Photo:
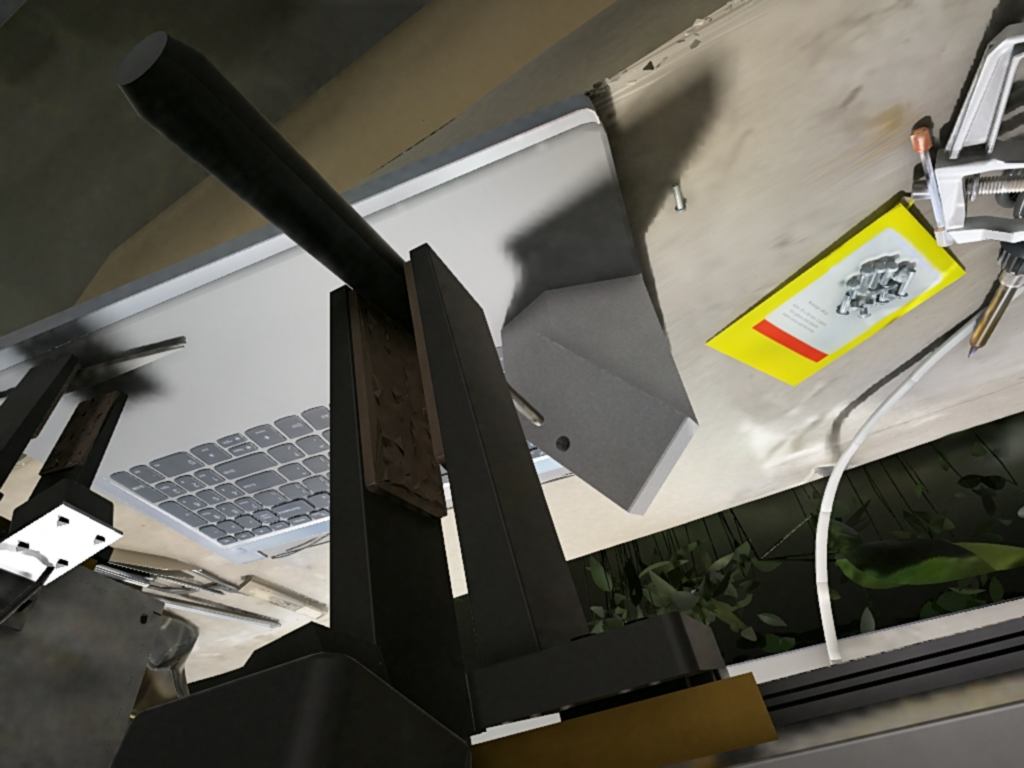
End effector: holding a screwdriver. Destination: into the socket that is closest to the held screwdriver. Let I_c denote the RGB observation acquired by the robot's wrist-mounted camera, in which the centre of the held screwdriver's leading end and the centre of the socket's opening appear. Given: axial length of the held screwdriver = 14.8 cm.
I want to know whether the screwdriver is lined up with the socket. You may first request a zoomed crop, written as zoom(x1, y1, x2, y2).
zoom(480, 360, 590, 470)
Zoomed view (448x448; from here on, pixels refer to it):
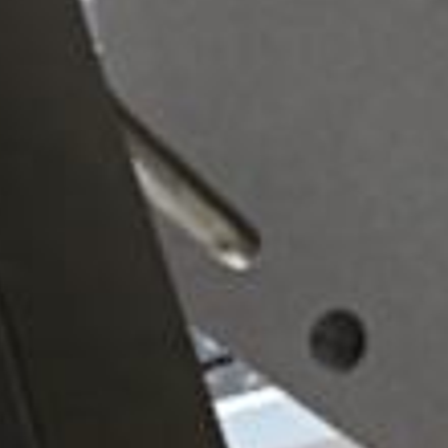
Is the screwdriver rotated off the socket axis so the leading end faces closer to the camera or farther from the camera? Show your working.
Leading end at (257, 261)
20 mm back along its center line: (169, 180)
If it were straight, that would be at (142, 213)
The difference has a component of 10.1 px closer to the camera
At about 10.83 px/mm, that's 10.1 / 10.83 = 0.9 mm
Its rear end leans asin(0.9 / 20) = 3° that way, so its leading end points farther from the camera
So: farther
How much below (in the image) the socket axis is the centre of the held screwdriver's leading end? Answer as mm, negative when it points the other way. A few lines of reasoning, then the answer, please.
Leading end at (257, 261), socket at (338, 342)
Gap along the axis ≈ 21.1 mm
Pushed straight in, it lands at (359, 304)
Its miss has a component of 43.1 px up in the image
Scale that way ≈ 10.74 px/mm
Offset = 43.1 / 10.74 = 4.0 mm
So: -4.0
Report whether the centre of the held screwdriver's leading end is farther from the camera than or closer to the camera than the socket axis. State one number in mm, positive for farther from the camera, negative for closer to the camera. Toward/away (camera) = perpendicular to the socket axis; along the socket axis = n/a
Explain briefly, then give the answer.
Leading end at (257, 261), socket at (338, 342)
Gap along the axis ≈ 21.1 mm
Pushed straight in, it lands at (359, 304)
Its miss has a component of 6.5 px closer to the camera
Scale that way ≈ 9.68 px/mm
Offset = 6.5 / 9.68 = 0.7 mm
So: -0.7
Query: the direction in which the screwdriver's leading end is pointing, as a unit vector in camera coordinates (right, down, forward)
[0.39, 0.38, 0.84]
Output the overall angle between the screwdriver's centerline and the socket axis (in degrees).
9
